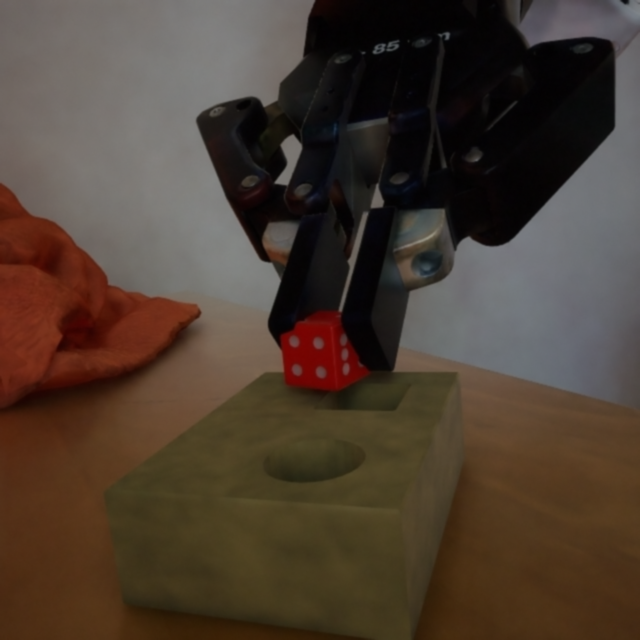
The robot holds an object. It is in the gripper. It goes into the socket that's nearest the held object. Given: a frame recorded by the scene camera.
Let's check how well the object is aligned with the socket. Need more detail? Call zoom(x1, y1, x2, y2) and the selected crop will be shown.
zoom(180, 230, 490, 540)
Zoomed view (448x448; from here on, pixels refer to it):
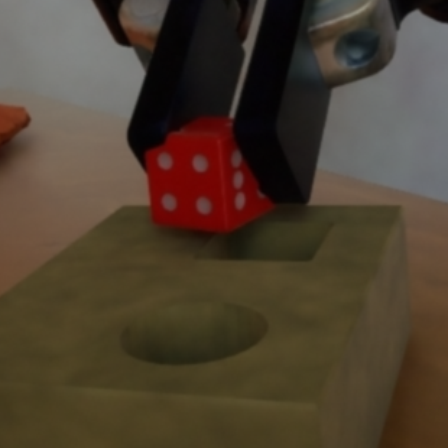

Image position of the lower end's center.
(214, 216)

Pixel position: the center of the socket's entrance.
(265, 240)

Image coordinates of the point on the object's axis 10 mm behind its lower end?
(209, 158)

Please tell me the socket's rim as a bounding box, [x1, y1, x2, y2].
[191, 221, 335, 261]

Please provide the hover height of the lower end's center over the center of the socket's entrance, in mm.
3

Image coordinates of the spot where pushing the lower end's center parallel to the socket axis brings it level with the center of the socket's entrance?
(216, 234)

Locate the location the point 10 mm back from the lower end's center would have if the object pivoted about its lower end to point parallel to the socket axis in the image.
(209, 158)

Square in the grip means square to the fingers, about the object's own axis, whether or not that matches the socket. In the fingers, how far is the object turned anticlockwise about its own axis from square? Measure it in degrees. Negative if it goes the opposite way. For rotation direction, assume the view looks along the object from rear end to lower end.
-12.5

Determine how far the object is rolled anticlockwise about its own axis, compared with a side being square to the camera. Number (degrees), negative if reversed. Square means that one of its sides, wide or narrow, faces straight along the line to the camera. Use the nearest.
-35.2

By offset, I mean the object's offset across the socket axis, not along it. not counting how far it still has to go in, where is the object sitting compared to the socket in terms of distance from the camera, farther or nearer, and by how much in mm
farther, 5 mm

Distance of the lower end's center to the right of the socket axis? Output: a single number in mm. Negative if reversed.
-8

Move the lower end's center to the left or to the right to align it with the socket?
right

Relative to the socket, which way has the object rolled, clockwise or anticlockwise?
clockwise

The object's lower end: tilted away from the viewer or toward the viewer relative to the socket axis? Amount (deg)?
0.5° toward
